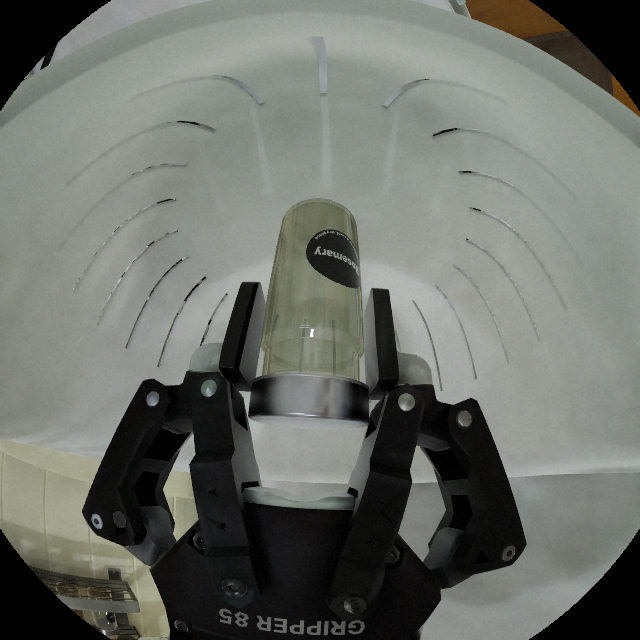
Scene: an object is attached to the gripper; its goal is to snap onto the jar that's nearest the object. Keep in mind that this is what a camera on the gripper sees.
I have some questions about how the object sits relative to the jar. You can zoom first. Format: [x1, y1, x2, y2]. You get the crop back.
[180, 310, 400, 530]
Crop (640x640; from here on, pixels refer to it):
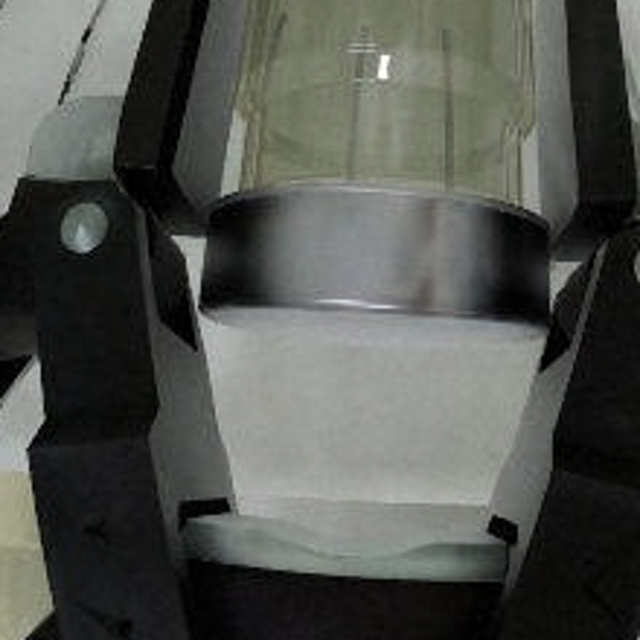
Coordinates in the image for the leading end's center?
(379, 230)
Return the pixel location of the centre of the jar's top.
(379, 217)
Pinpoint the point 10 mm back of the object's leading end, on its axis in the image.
(375, 305)
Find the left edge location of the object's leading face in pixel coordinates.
(210, 217)
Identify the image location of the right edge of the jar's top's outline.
(523, 223)
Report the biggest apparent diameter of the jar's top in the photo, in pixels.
289 px
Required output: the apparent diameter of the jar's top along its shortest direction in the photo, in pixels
74 px
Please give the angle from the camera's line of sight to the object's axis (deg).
77°
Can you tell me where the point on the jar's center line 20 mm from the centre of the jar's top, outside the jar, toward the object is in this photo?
(372, 365)
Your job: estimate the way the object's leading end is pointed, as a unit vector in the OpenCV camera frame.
[0.04, -0.88, 0.48]
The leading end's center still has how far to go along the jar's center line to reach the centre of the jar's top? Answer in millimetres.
2.3 mm
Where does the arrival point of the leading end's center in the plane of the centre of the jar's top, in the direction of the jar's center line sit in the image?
(380, 213)
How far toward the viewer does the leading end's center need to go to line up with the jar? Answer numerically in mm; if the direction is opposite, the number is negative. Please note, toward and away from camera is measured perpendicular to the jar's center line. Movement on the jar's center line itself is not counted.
-2.1
